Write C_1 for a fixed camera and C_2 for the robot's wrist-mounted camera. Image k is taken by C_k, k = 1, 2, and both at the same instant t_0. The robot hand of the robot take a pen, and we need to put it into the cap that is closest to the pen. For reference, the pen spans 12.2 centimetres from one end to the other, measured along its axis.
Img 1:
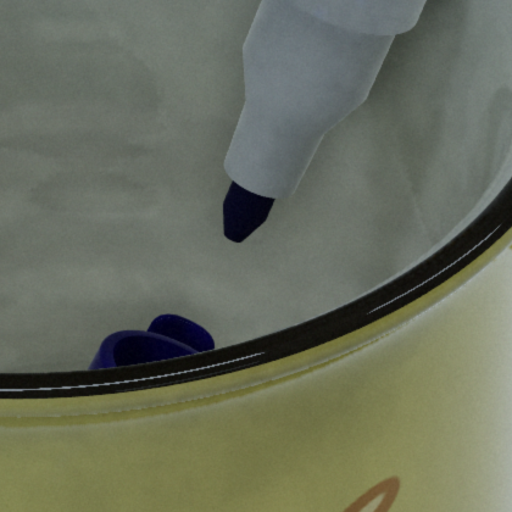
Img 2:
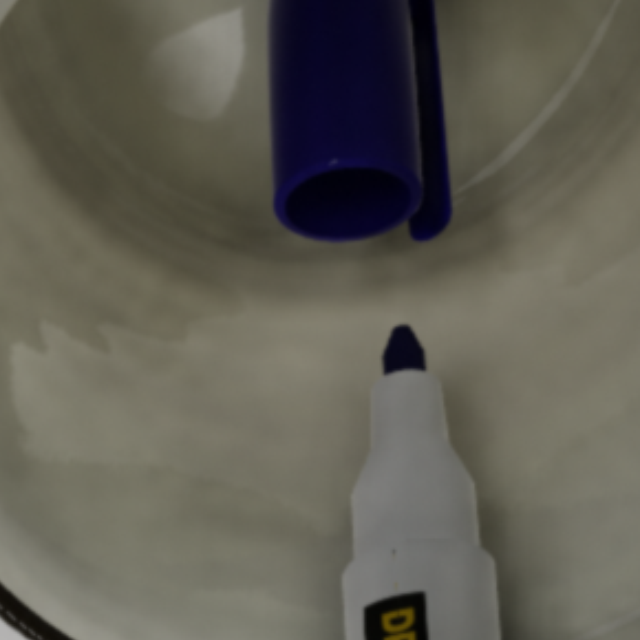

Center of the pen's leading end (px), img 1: (231, 240)
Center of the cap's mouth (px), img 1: (175, 378)
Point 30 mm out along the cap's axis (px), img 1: (318, 123)
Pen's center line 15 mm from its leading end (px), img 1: (288, 110)
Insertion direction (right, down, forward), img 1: [-0.42, 0.79, 0.44]
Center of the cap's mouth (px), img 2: (347, 203)
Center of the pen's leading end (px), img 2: (401, 326)
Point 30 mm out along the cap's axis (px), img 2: (361, 474)
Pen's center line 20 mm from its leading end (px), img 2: (413, 497)
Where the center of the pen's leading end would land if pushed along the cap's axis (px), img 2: (395, 210)
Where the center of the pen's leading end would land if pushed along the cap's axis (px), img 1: (171, 349)
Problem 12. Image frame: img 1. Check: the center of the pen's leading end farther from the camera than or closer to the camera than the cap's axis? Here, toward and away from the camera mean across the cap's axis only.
Farther
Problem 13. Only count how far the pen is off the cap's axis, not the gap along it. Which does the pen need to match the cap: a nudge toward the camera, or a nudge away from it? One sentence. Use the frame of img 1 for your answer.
It needs a nudge toward the camera.
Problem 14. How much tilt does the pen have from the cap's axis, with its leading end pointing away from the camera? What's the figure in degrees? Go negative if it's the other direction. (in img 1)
4.3
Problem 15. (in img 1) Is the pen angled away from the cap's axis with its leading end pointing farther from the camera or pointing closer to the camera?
Farther
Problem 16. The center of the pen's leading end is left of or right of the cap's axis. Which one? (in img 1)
Left
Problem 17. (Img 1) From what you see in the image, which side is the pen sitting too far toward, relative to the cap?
The left
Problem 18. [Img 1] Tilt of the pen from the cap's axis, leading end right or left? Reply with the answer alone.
Right
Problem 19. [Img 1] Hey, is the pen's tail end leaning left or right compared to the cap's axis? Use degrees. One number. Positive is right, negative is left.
-5.1
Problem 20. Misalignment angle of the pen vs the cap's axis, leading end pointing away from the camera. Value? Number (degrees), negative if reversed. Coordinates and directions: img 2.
6.6
